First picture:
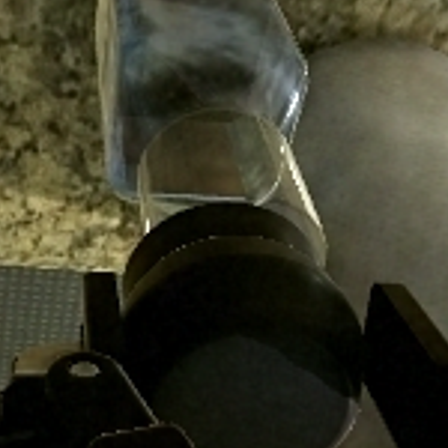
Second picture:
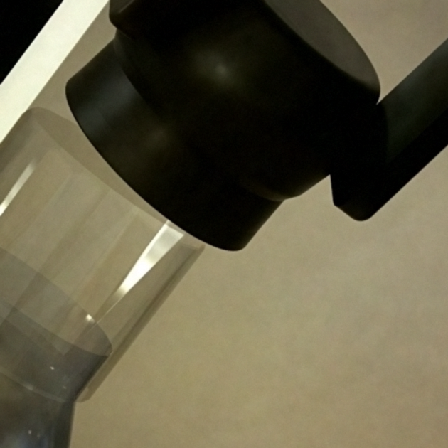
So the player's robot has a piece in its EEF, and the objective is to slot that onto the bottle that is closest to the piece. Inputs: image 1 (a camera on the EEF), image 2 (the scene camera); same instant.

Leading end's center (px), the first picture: (220,287)
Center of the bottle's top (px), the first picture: (238,269)
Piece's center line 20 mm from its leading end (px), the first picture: (232,339)
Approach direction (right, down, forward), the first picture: [-0.05, -0.63, 0.77]
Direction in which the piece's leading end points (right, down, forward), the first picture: [-0.01, -0.49, 0.87]
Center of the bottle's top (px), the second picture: (120,172)
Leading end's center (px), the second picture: (156,164)
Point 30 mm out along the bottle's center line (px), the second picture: (212,51)
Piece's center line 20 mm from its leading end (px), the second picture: (224,93)
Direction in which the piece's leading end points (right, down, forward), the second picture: [-0.68, 0.68, 0.26]
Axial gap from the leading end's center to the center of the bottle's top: 5.4 mm
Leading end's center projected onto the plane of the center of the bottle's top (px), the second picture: (140,185)
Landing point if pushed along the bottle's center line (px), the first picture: (216,272)
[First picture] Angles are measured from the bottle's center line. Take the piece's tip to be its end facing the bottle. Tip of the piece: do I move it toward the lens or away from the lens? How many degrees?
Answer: Toward the lens, 10.4°
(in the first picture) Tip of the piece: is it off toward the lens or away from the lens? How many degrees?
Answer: Away from the lens, 10.4°
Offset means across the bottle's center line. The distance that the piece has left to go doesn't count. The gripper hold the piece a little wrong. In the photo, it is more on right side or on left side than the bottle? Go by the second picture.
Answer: Right side
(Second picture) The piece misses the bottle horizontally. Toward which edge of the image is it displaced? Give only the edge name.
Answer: right
